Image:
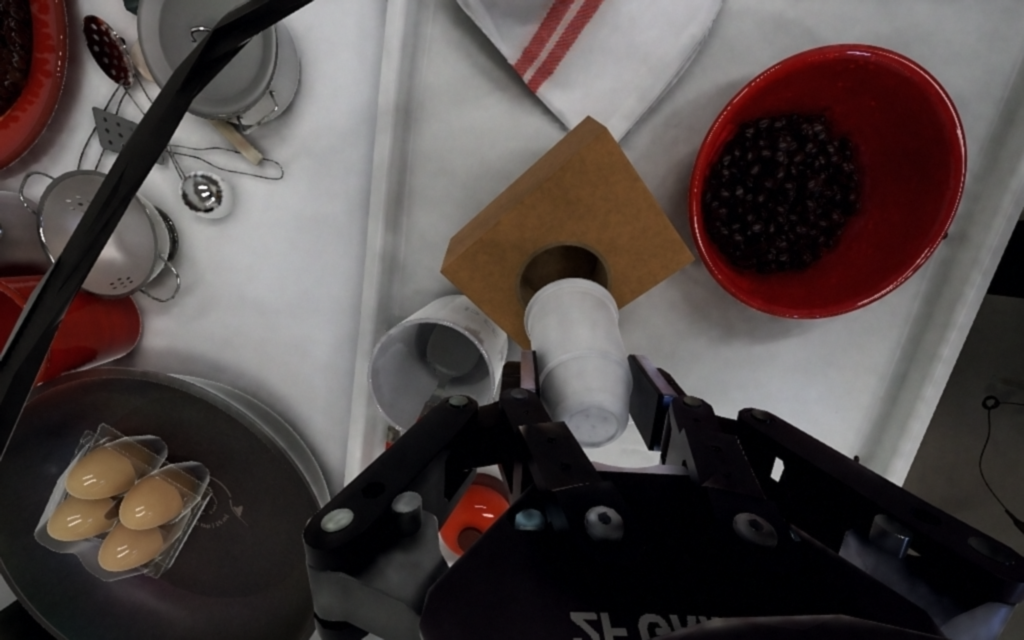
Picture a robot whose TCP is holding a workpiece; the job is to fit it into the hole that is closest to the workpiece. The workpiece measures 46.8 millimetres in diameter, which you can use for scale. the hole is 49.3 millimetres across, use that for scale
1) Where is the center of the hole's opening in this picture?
[563, 286]

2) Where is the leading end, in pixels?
[570, 318]

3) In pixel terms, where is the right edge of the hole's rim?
[607, 275]

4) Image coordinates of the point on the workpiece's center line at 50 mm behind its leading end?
[583, 385]

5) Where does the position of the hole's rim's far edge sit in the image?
[572, 321]

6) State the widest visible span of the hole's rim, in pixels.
89 px

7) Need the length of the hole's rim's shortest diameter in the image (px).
77 px

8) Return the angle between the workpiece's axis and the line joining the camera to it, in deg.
33°

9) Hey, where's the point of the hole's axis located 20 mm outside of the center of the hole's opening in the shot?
[568, 304]

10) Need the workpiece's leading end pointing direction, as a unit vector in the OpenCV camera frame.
[0.02, -0.54, 0.84]

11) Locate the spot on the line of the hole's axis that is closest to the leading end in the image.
[570, 313]

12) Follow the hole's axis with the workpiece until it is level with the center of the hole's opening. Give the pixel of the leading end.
[563, 291]

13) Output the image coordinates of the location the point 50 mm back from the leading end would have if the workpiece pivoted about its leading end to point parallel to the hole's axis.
[587, 386]

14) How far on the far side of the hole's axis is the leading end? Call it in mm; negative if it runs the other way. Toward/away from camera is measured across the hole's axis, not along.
3.1

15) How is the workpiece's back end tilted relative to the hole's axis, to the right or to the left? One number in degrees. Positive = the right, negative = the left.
-1

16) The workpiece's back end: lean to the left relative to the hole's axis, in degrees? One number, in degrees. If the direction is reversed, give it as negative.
1
